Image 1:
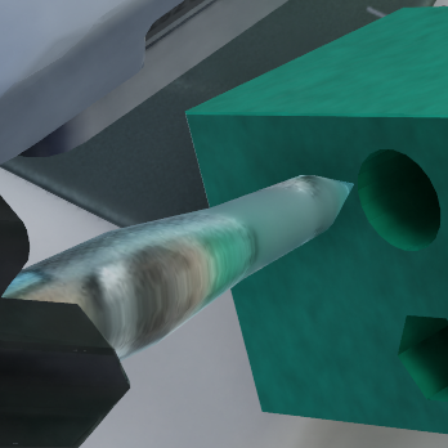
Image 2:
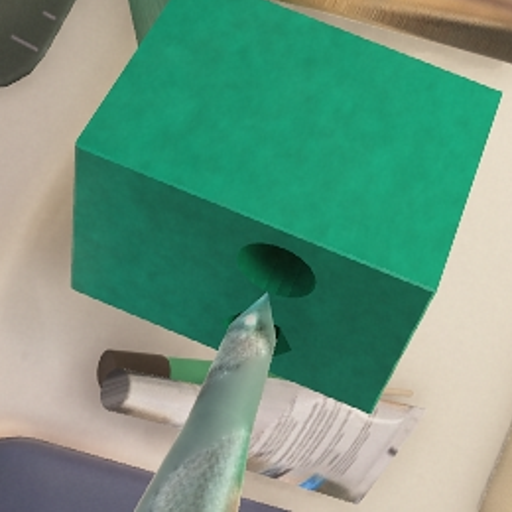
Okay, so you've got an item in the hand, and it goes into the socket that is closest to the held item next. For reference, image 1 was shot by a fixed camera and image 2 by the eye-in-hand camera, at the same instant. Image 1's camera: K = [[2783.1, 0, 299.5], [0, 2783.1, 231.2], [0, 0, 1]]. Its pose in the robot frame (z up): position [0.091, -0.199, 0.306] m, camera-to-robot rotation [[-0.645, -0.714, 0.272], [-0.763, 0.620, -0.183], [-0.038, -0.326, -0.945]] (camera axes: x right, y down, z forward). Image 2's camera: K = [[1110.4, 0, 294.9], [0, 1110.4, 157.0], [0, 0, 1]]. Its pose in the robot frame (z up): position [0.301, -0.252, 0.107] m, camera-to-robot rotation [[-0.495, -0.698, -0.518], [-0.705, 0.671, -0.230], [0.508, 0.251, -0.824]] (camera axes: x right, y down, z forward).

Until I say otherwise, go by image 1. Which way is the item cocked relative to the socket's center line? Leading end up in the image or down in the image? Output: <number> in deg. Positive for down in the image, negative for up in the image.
2
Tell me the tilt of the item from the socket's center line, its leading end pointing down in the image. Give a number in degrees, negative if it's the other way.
2
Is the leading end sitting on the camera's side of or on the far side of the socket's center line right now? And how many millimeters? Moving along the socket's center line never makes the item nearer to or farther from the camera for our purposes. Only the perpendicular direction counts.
2 mm to the camera's side
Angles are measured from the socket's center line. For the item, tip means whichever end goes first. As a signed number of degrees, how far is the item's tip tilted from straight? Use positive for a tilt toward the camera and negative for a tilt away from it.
-5°
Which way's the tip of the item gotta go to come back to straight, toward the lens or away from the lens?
Toward
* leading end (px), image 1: (354, 183)
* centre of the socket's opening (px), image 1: (398, 200)
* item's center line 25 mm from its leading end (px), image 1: (232, 240)
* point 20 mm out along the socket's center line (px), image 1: (299, 254)
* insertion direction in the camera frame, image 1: [0.67, -0.36, 0.65]
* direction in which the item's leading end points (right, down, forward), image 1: [0.63, -0.30, 0.71]
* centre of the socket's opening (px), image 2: (276, 271)
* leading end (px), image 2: (267, 291)
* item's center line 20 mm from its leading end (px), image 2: (232, 391)
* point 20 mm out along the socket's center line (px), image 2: (233, 364)
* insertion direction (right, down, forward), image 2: [0.34, -0.70, 0.62]
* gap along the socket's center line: 8 mm
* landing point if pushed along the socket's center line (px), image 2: (284, 255)
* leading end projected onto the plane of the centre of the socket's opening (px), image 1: (392, 163)
